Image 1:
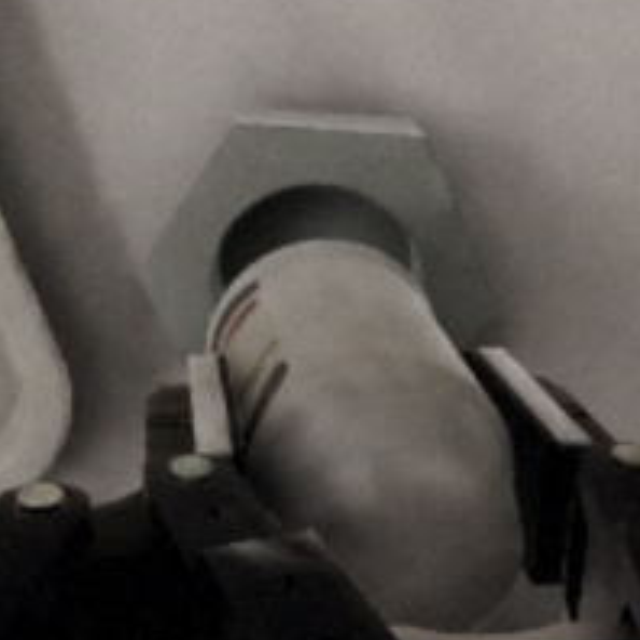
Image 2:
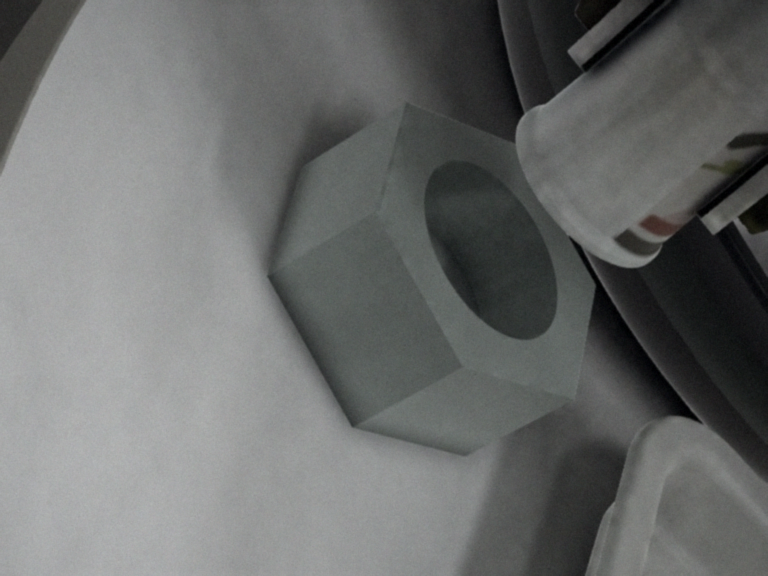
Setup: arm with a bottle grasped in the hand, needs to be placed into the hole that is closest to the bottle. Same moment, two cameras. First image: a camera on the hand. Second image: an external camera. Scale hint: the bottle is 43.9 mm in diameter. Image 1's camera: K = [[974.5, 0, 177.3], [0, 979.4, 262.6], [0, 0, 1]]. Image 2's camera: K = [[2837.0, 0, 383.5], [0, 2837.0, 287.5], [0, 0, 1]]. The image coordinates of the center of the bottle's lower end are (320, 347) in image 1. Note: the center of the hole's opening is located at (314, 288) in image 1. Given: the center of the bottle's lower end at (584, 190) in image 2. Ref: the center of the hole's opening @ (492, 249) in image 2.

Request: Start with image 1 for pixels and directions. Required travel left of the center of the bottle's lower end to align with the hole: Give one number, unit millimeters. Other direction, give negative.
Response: +0.8
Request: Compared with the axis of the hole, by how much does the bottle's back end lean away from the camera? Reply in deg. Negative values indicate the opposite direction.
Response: +4
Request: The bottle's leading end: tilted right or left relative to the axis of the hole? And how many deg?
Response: 9 deg left
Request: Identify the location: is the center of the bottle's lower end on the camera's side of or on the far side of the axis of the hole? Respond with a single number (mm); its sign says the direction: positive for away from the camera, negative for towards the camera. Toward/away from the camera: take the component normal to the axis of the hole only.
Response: +4.2
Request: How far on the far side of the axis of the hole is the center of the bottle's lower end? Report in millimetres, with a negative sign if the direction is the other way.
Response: +4.2
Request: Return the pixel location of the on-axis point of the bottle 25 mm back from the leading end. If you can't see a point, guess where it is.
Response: (344, 405)
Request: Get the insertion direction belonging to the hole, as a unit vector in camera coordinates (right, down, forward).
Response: [0.13, -0.25, 0.96]
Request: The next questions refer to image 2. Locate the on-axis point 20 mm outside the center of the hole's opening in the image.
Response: (557, 212)
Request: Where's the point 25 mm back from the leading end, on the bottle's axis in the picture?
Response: (661, 125)
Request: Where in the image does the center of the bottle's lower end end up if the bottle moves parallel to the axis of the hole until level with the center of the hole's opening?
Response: (497, 240)
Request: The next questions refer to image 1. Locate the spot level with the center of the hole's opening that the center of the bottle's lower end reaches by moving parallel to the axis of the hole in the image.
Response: (318, 307)
